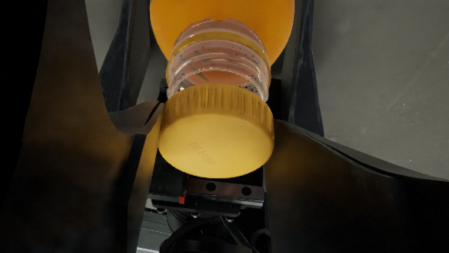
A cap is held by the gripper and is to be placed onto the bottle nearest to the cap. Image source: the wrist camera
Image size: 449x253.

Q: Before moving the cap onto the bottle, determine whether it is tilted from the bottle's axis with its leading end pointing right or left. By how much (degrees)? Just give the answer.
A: 0 deg

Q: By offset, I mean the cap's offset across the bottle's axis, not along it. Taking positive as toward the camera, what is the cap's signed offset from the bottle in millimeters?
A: -5.2 mm

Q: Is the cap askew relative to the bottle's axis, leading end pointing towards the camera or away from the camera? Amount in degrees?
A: 1 deg towards
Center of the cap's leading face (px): (216, 122)
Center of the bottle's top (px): (217, 103)
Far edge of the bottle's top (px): (215, 133)
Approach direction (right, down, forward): [0.03, -0.78, 0.63]
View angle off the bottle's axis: 48 deg
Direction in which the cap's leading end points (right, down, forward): [0.02, -0.79, 0.62]
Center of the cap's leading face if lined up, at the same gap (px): (216, 113)
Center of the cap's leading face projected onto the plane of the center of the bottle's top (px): (217, 113)
